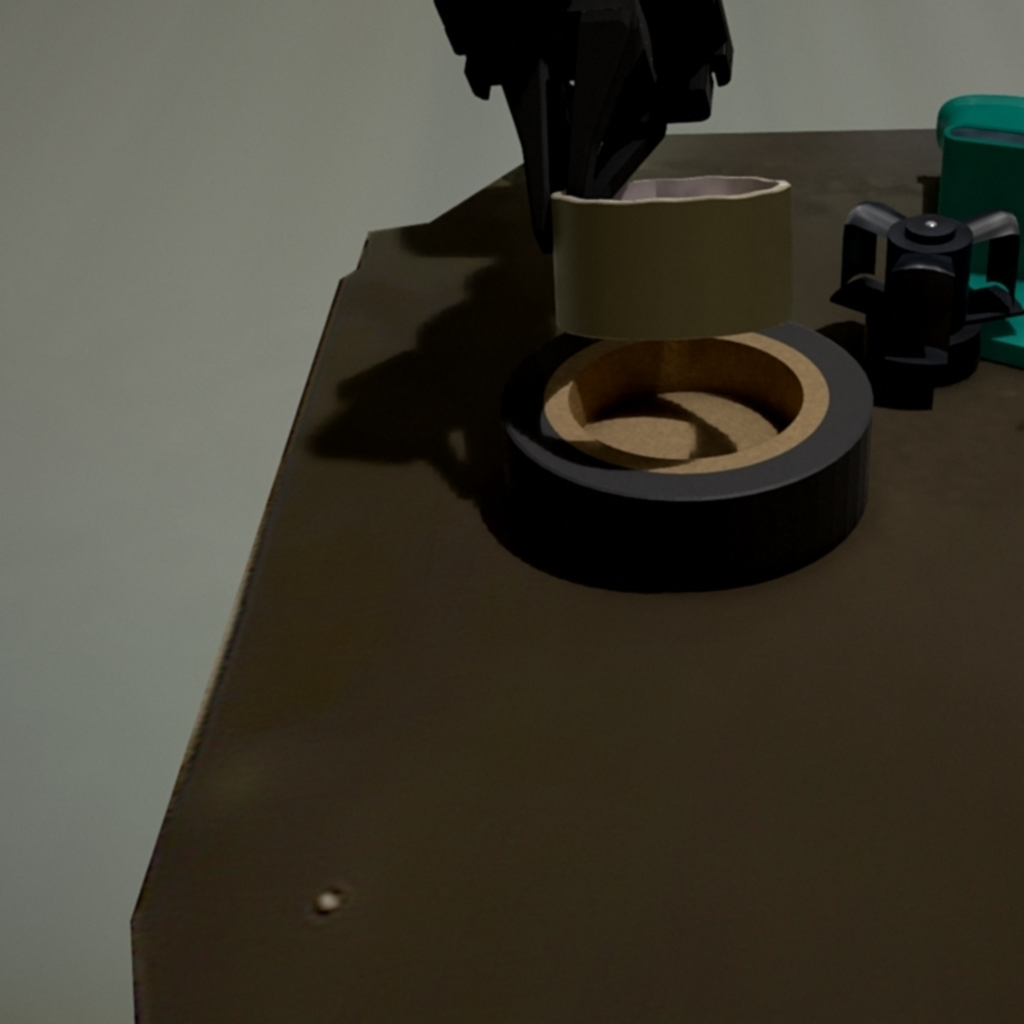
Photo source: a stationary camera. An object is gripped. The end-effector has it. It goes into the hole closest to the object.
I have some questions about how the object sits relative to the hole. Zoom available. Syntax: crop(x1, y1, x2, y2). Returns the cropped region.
crop(320, 30, 840, 550)
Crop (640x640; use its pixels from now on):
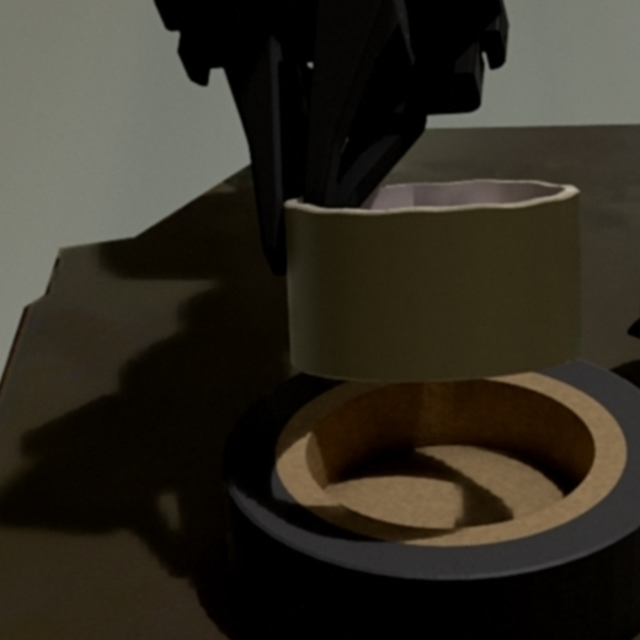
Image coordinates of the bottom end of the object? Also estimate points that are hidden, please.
(435, 357)
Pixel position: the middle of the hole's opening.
(449, 448)
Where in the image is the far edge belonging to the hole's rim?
(448, 377)
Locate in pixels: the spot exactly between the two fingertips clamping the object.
(293, 263)
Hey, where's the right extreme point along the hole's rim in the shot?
(595, 446)
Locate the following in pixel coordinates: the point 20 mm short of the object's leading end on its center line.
(433, 289)
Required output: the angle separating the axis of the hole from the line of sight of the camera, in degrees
59
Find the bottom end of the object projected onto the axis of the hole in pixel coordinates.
(448, 338)
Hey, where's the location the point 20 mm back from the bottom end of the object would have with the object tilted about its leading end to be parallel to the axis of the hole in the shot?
(434, 296)
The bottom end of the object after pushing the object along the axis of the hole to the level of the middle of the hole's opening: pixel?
(437, 468)
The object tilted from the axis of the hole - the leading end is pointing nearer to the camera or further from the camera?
Nearer
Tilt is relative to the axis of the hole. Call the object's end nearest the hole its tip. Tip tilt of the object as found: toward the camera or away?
As found, the tip is tilted 20° toward the camera.
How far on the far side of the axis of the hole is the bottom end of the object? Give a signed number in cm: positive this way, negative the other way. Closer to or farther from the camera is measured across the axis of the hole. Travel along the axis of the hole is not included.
-1.13
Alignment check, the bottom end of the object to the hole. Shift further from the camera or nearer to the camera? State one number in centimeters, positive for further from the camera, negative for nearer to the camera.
+1.13
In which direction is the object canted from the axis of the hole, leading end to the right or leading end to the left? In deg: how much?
1 deg right
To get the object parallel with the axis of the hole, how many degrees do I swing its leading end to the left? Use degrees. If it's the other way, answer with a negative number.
+1
